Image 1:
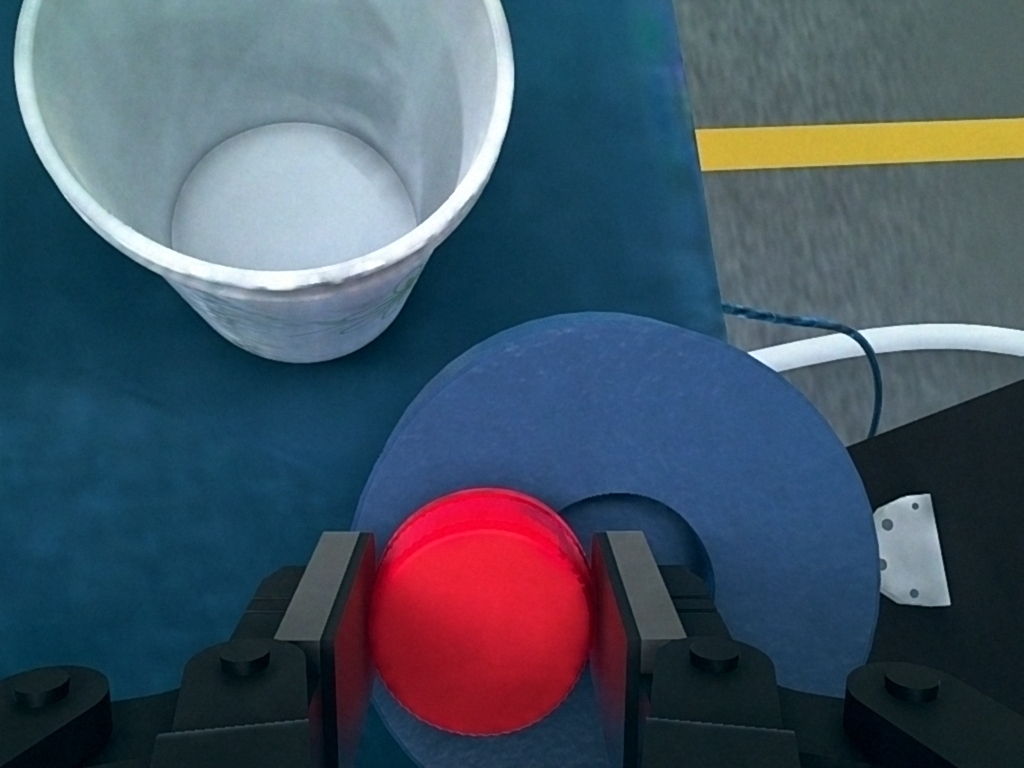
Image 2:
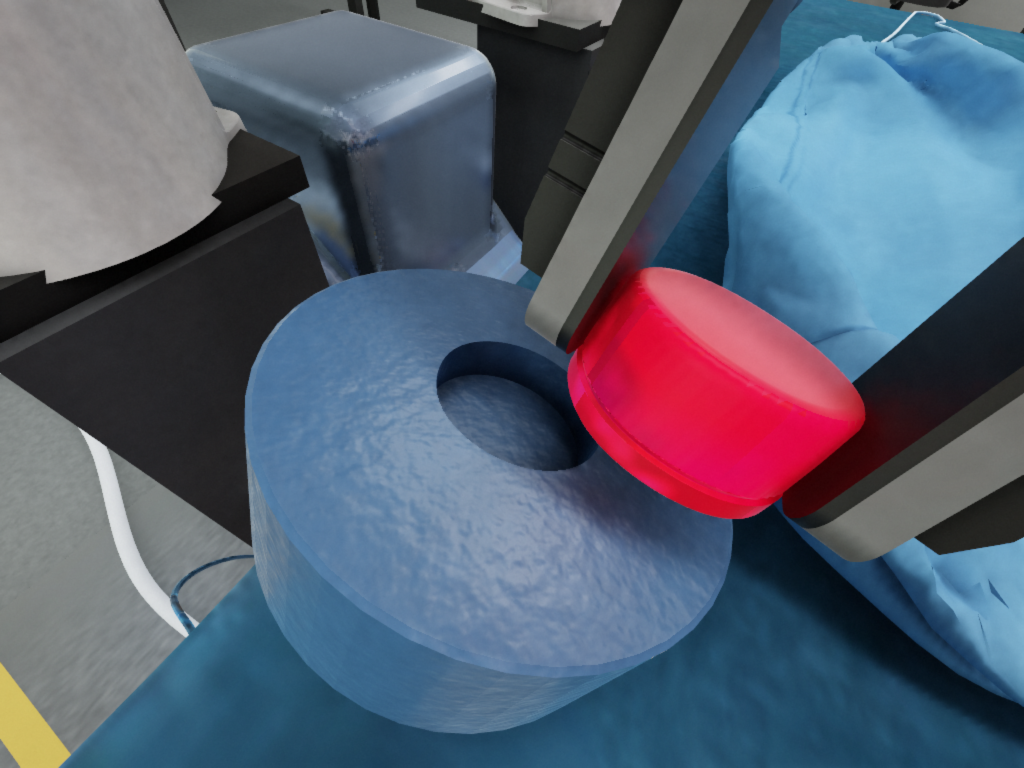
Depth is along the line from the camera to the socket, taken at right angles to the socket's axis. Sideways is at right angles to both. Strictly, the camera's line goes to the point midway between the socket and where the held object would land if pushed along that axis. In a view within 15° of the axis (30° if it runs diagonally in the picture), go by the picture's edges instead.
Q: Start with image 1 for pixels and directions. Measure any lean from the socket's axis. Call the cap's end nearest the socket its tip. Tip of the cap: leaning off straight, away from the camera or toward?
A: Toward
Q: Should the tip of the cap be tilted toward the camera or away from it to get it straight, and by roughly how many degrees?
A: Away from the camera, 3°
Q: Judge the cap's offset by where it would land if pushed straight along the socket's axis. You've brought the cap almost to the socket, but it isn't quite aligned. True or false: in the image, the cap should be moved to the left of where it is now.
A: False
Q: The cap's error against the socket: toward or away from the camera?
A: Toward
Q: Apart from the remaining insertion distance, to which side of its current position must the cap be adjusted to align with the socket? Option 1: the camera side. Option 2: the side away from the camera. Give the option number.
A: 2
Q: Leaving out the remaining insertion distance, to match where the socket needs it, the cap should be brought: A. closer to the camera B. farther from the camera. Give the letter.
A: B
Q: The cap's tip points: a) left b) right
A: b
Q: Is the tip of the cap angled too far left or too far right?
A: Too far right
